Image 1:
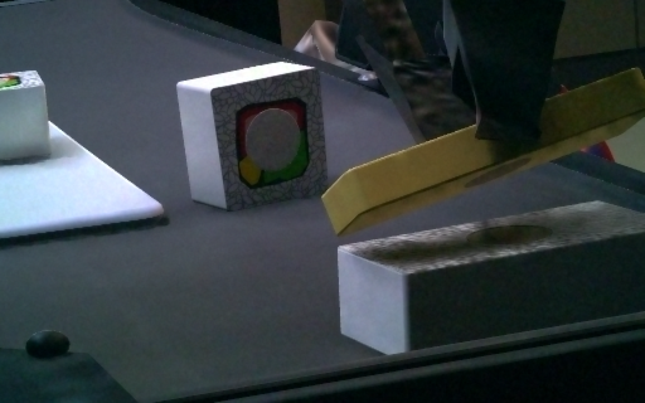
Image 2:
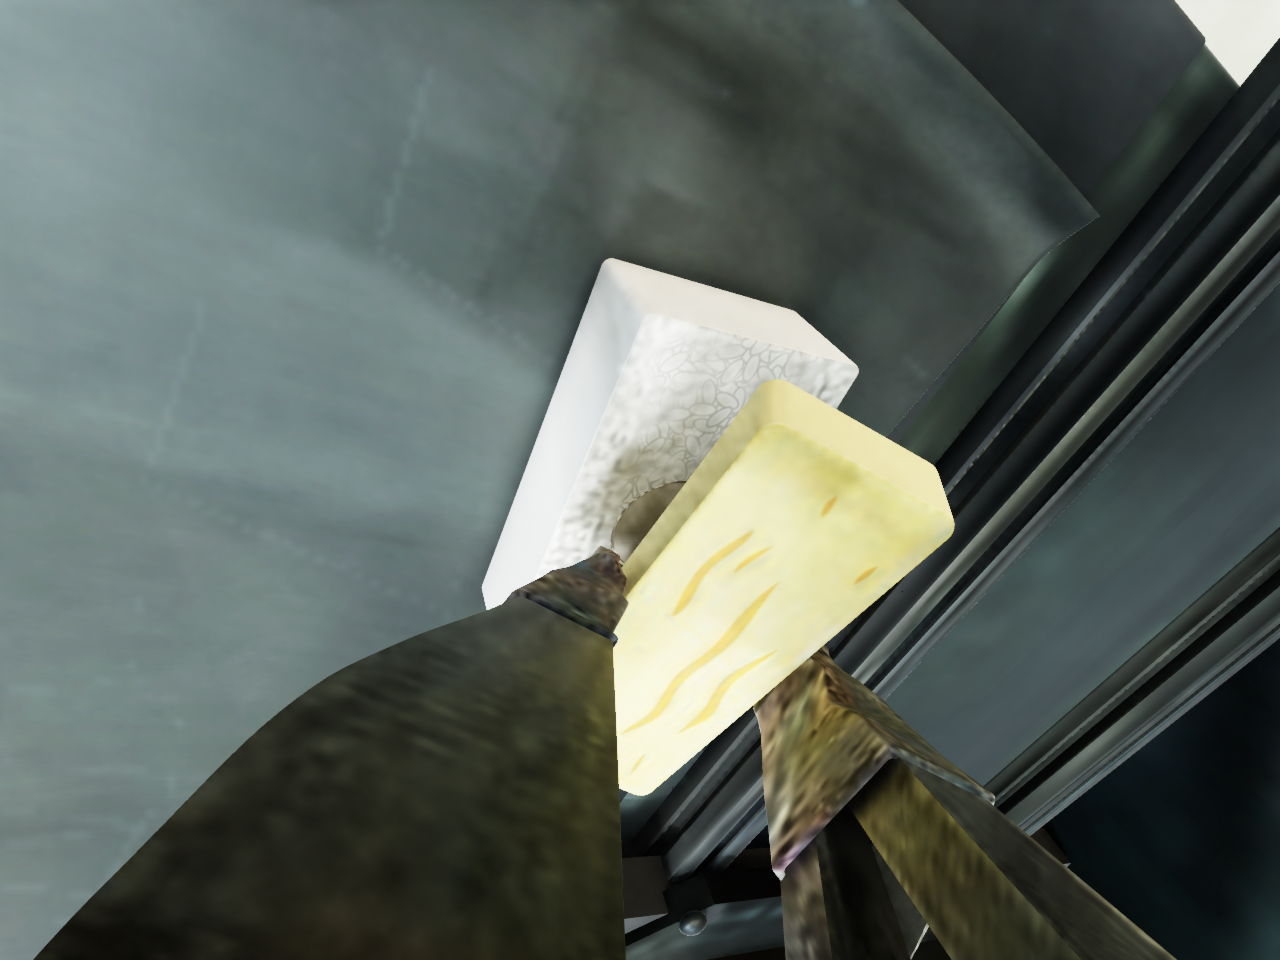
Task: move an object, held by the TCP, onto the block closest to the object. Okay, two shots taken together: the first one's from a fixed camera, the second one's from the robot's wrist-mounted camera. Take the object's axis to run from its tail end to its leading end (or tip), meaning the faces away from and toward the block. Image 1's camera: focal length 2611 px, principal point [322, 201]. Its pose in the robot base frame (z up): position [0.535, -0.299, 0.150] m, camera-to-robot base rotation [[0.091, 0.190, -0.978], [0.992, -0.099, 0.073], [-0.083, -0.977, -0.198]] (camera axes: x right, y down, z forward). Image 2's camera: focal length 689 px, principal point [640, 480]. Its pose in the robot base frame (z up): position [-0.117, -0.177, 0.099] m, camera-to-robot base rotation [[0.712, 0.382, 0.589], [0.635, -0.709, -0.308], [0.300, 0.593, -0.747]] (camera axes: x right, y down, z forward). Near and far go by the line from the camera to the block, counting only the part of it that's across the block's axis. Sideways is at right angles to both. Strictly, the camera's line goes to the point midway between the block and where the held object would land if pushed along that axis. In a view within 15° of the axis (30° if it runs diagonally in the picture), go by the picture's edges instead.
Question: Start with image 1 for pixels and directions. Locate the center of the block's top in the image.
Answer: [507, 234]

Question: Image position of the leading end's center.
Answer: [497, 173]

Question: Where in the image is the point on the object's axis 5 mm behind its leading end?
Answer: [489, 152]

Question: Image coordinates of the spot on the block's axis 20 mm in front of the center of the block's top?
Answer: [501, 149]

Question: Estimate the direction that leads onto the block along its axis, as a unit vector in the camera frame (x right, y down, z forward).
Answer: [0.08, 0.98, 0.20]

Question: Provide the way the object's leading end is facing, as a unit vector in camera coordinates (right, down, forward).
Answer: [0.38, 0.92, -0.14]

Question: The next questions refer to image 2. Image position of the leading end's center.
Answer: [696, 602]

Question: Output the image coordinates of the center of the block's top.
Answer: [667, 530]

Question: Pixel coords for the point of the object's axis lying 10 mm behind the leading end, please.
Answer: [690, 656]

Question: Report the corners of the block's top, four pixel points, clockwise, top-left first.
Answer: [649, 303], [866, 367], [677, 674], [494, 672]

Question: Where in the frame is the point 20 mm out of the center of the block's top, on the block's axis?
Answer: [713, 621]

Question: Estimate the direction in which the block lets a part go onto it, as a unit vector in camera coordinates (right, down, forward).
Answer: [-0.30, -0.59, 0.75]

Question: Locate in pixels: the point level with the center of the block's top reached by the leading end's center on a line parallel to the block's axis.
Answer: [664, 538]

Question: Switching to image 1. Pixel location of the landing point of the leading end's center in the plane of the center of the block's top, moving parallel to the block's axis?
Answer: [502, 235]

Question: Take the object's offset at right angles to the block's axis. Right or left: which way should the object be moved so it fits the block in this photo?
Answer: right

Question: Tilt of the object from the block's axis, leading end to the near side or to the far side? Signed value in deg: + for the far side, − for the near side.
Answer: -18.5

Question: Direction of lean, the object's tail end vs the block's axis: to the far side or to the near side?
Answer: Far side

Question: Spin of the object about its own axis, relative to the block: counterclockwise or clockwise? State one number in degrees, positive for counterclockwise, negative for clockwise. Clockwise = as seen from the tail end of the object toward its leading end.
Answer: -4.7

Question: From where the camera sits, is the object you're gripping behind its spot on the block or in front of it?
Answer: In front

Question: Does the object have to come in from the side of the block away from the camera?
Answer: No

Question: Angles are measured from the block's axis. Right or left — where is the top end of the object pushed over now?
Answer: It is pushed over to the left.

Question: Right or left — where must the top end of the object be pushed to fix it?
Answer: It must be pushed to the right.

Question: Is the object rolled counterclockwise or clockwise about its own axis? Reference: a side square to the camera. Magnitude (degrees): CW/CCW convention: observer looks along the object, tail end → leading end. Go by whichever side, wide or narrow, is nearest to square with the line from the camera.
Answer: 21.2° counterclockwise

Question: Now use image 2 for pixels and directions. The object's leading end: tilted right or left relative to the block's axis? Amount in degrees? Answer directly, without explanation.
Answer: 23.6° right
